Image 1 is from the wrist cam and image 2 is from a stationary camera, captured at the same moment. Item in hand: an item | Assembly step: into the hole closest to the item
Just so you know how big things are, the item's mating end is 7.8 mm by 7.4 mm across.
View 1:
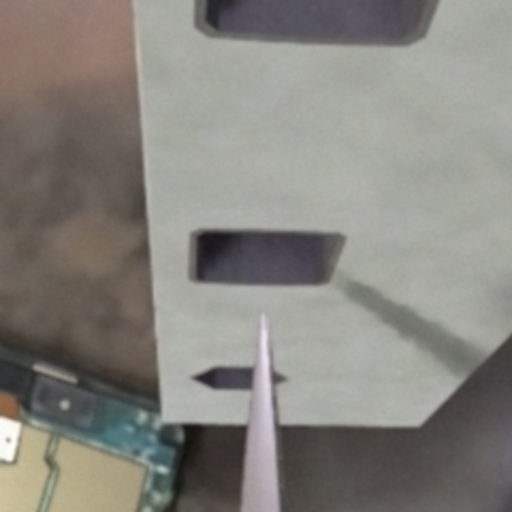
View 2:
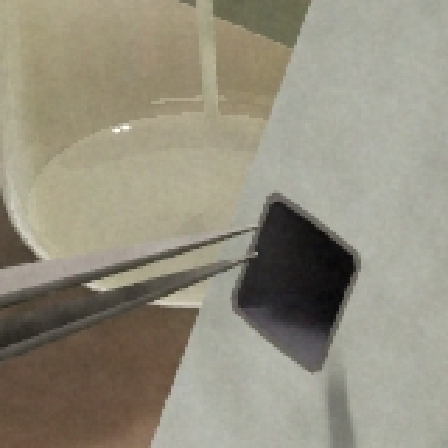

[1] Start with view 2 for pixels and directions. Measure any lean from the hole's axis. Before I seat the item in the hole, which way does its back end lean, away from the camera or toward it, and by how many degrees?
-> Away from the camera, by 6 degrees.
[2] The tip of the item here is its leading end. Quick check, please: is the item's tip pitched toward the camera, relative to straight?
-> Yes
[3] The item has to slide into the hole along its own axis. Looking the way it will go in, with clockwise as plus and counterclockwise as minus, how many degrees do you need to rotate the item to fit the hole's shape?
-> +12°
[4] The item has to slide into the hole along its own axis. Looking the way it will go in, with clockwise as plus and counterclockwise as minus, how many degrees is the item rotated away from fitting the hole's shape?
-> -12°
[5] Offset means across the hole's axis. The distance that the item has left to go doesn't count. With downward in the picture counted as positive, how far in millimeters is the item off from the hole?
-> -4.3 mm
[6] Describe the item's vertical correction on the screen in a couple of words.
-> Move it down
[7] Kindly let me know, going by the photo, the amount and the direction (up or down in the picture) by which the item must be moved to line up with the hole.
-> Down, 4.3 mm
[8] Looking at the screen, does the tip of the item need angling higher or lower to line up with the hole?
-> Lower
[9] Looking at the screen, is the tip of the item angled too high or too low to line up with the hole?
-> Too high
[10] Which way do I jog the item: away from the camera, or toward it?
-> away
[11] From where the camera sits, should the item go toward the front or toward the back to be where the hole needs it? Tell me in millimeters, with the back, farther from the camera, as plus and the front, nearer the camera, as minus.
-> +2.1 mm
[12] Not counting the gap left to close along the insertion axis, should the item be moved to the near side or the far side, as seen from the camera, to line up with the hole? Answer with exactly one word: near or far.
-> far
